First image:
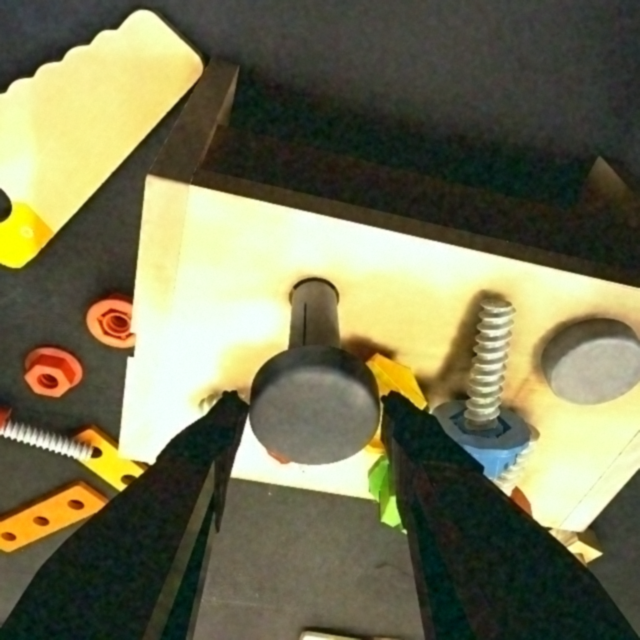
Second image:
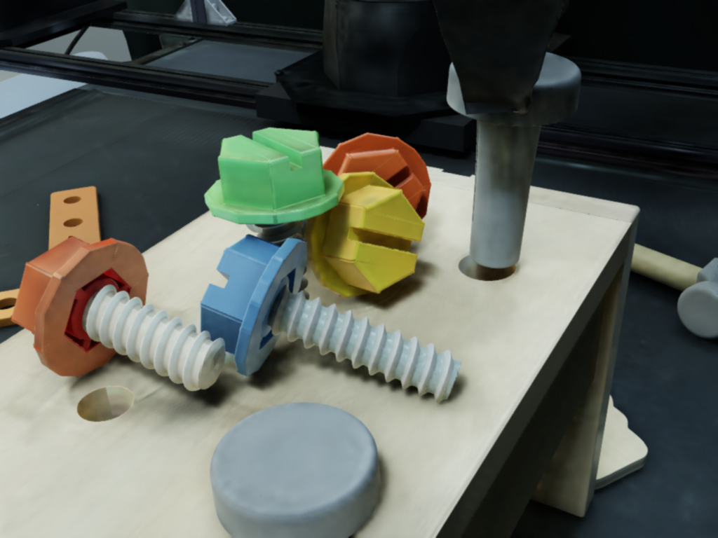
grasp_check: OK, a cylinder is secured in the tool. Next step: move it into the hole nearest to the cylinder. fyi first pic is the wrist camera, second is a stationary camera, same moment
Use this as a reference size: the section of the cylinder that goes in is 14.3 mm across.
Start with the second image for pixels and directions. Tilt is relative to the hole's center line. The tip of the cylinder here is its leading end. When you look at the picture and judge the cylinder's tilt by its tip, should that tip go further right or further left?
The tip should go further right.
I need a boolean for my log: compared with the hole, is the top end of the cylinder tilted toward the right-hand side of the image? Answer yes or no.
yes
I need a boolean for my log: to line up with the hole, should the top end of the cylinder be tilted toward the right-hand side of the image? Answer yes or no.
no
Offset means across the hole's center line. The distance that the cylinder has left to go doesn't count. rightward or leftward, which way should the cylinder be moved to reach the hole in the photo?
leftward
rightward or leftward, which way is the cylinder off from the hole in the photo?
rightward
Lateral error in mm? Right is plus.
1.9 mm
